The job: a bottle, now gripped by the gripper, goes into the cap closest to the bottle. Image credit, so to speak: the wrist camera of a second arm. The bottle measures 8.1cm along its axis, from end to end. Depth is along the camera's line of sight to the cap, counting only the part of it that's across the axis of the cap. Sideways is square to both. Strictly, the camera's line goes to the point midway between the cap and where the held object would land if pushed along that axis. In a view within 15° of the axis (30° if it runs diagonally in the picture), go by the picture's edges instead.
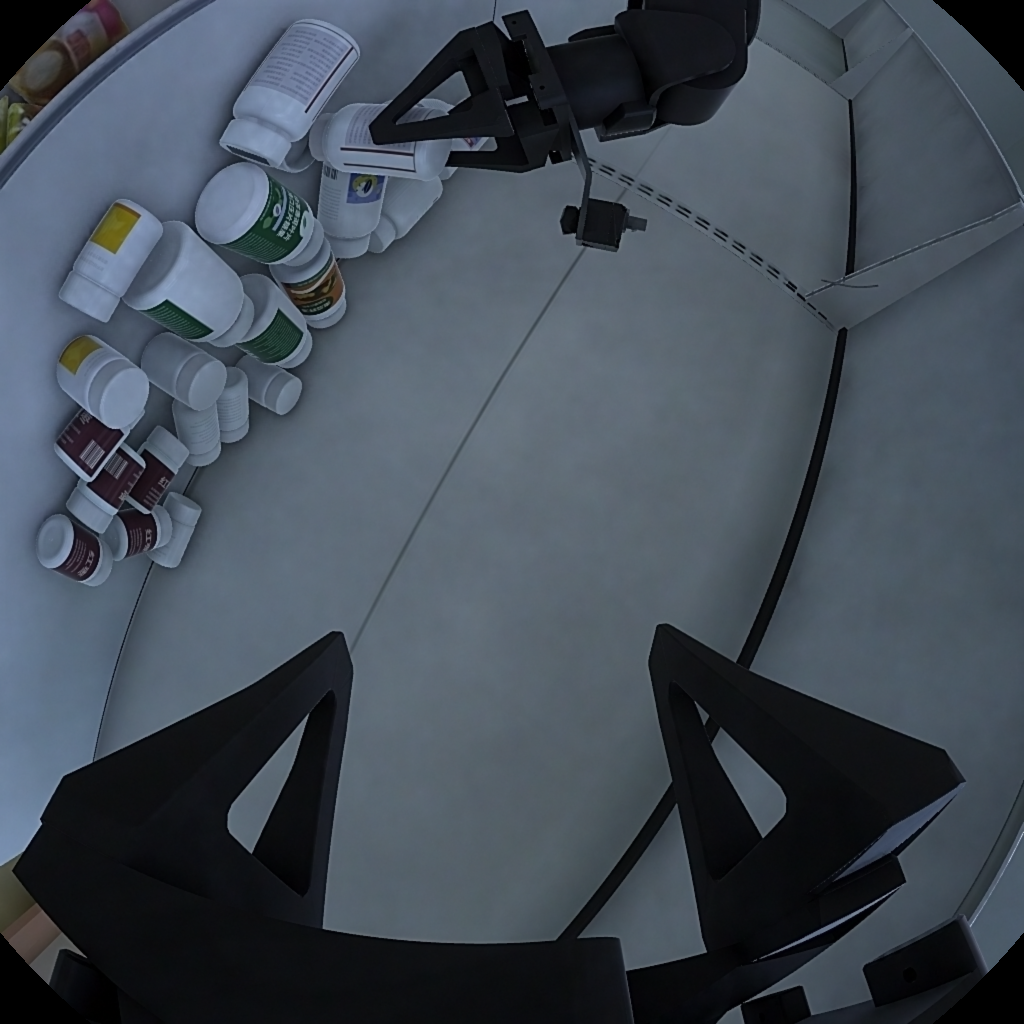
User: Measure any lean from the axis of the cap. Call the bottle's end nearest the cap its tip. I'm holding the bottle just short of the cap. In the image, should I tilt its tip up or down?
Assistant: Up

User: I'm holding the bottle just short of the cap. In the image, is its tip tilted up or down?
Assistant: Down

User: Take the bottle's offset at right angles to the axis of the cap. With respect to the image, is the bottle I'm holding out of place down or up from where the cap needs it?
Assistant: up

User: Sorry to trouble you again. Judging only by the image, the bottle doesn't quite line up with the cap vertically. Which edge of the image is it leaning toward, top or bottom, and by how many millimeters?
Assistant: Top, 8.8 mm

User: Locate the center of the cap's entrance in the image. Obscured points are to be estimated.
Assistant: (303,145)

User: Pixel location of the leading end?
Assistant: (324,136)

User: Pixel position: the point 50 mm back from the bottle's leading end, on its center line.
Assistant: (392,140)

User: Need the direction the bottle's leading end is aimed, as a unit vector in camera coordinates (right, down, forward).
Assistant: [-0.95, -0.31, 0.00]

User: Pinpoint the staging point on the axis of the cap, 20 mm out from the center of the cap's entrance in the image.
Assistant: (326,151)

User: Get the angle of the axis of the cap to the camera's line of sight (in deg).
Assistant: 50°

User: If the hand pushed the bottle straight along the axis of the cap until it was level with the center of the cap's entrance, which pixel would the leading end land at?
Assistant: (313,134)

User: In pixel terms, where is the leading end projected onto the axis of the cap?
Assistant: (314,147)
